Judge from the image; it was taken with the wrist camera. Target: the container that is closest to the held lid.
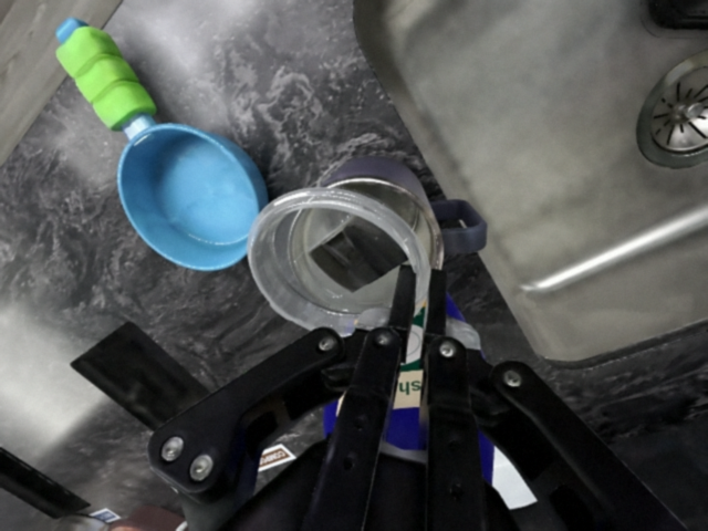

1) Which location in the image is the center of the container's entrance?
(362, 257)

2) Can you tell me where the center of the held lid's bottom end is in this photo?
(342, 257)

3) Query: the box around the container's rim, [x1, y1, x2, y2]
[292, 184, 437, 317]

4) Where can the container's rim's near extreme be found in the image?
(384, 186)

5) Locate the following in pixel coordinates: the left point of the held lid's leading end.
(270, 235)

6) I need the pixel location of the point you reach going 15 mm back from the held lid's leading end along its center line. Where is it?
(334, 276)

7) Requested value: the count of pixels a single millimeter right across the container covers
1.7

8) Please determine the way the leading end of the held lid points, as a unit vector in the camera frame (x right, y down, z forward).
[0.21, -0.61, 0.76]

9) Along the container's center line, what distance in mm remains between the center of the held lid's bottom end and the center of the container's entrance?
17.5 mm

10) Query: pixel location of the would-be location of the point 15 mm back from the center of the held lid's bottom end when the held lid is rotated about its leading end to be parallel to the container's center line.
(337, 271)

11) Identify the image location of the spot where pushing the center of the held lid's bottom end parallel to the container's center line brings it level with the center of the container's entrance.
(346, 245)

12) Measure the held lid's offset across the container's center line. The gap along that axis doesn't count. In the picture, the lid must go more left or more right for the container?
More right

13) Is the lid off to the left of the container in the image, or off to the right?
It's off to the left.

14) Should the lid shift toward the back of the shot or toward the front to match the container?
Toward the back

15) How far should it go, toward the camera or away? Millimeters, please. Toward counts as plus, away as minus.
-4.8 mm

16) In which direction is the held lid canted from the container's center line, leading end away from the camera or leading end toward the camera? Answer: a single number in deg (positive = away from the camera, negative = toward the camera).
-13

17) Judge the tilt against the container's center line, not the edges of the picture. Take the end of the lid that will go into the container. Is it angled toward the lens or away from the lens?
Toward the lens

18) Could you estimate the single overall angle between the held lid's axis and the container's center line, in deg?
14 degrees
